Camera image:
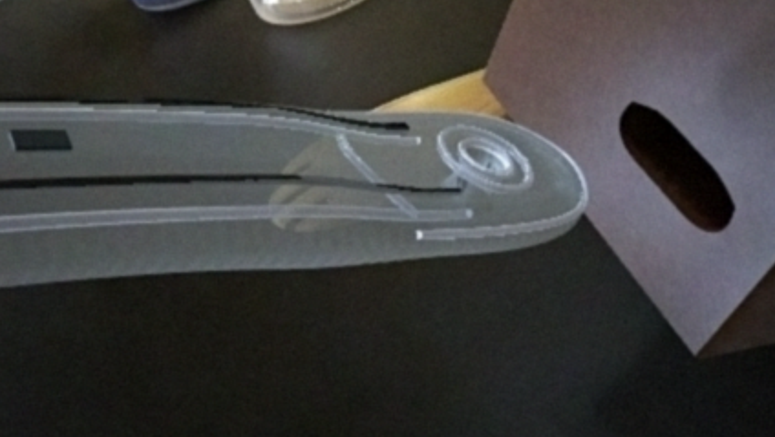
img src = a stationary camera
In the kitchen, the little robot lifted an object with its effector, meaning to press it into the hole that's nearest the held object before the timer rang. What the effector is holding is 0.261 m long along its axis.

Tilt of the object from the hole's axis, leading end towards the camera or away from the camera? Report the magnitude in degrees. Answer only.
Away, 10°
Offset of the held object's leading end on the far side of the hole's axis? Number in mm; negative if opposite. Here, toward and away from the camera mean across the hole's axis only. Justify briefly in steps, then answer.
Leading end at x=564, y=168, hole at x=672, y=163
Gap along the axis ≈ 20.2 mm
Pushed straight in, it lands at x=673, y=164
Its miss has a component of 1.5 px towards the camera
Scale that way ≈ 5.37 px/mm
Offset = 1.5 / 5.37 = 0.3 mm
Answer: -0.3
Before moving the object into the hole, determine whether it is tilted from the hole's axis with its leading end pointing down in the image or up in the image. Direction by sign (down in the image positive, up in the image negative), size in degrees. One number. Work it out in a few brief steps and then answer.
Leading end at x=564, y=168
50 mm back along its center line: x=207, y=191
If it were straight, that would be at x=180, y=184
The difference has a component of 7.0 px down in the image
At about 10.27 px/mm, that's 7.0 / 10.27 = 0.7 mm
Its tail end leans asin(0.7 / 50) = 1° that way, so its leading end points up in the image
Answer: -1
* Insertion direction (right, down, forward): [0.89, -0.07, 0.45]
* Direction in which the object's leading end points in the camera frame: [0.79, -0.08, 0.60]
